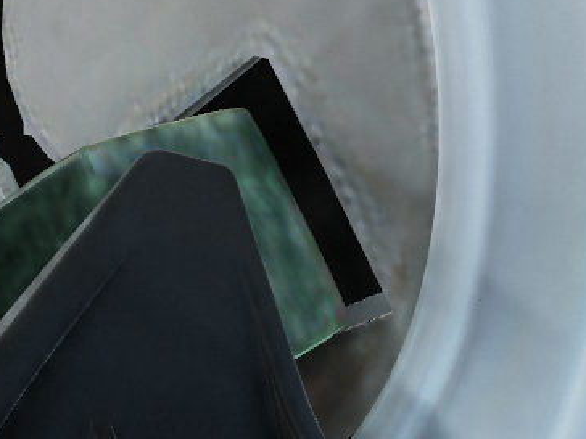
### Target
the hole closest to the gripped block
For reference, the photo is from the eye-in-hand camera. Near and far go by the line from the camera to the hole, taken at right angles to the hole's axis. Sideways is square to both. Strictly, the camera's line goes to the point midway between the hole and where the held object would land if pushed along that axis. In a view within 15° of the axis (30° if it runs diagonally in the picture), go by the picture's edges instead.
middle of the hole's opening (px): x=237, y=225
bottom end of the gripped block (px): x=222, y=246
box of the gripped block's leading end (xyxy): [112, 100, 360, 379]
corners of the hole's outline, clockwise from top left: x=118, y=160, x=263, y=48, x=398, y=312, x=214, y=379
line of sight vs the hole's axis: 48.2 degrees
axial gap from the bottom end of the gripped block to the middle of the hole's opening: 2.1 mm
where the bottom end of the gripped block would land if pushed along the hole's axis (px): x=233, y=242
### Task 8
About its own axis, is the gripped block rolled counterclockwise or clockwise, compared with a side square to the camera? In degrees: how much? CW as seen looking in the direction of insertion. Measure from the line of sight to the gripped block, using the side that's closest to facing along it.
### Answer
counterclockwise, 2.6 degrees
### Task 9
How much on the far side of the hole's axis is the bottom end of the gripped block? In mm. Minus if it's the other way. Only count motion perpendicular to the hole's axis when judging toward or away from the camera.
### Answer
+2.1
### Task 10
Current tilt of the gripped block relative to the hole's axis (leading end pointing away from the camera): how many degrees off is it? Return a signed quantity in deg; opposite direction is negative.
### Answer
+7.2
